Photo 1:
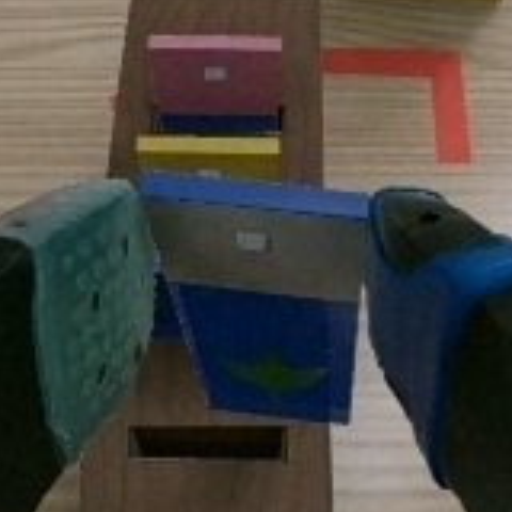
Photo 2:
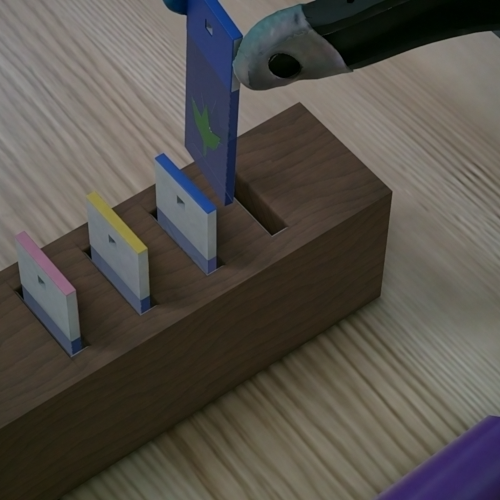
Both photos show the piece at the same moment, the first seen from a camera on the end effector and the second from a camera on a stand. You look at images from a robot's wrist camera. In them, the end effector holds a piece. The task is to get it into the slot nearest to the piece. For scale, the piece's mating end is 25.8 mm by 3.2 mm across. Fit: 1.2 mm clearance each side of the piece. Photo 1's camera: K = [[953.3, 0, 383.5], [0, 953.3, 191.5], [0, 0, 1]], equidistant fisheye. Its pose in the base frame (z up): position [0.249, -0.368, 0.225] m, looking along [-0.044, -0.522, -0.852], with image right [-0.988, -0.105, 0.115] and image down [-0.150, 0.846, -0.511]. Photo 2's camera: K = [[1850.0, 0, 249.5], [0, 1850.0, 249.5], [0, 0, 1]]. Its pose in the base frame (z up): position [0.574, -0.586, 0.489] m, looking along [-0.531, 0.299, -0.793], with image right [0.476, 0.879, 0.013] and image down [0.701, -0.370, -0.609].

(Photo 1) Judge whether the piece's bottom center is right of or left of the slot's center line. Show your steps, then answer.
Bottom at (280, 410), slot at (205, 444)
Gap along the axis ≈ 3.3 mm
Pushed straight in, it lands at (279, 415)
Its miss has a component of 76.0 px right
Scale that way ≈ 5.43 px/mm
Offset = 76.0 / 5.43 = 14.0 mm
Final answer: Right
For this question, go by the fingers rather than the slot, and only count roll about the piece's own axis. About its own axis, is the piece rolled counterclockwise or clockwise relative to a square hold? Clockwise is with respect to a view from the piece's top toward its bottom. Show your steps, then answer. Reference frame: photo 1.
Across its bottom, its midline runs from (210, 401) to (350, 418)
Square in the fingers, that would run from (209, 409) to (351, 410)
So it's rolled about 7° clockwise
Final answer: Clockwise
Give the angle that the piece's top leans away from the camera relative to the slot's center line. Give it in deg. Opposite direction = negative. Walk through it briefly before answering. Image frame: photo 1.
Bottom at (280, 410)
50 mm back along its center line: (264, 293)
If it were straight, that would be at (286, 296)
The difference has a component of 4.9 px away from the camera
At about 6.78 px/mm, that's 4.9 / 6.78 = 0.7 mm
Its top leans asin(0.7 / 50) = 1° that way, so its bottom points towards the camera
Final answer: 1
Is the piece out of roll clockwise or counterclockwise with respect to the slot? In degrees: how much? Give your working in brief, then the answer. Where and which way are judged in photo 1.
Across its bottom, its midline runs from (210, 401) to (350, 418)
Matched to the slot, that would run from (209, 410) to (351, 408)
So it's rolled about 8° clockwise
Final answer: Clockwise, 8°
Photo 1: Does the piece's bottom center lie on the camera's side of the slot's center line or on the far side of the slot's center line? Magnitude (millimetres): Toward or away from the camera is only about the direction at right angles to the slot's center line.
Far side, 4.6 mm
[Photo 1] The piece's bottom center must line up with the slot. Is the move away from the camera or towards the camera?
Towards
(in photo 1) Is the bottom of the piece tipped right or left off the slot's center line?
Right
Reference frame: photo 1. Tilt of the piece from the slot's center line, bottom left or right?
Right
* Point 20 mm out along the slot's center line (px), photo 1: (198, 411)
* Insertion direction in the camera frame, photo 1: [-0.12, 0.51, 0.85]
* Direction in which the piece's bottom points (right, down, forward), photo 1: [-0.06, 0.52, 0.85]
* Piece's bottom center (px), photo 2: (208, 174)
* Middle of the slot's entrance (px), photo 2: (250, 200)
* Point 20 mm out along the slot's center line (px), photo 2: (251, 157)
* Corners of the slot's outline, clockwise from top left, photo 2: (213, 176), (230, 166), (288, 225), (271, 235)
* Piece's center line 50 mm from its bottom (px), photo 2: (212, 67)
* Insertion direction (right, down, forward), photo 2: [-0.01, 0.61, 0.79]
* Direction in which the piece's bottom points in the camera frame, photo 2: [-0.04, 0.57, 0.82]
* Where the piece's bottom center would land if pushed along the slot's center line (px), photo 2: (208, 181)
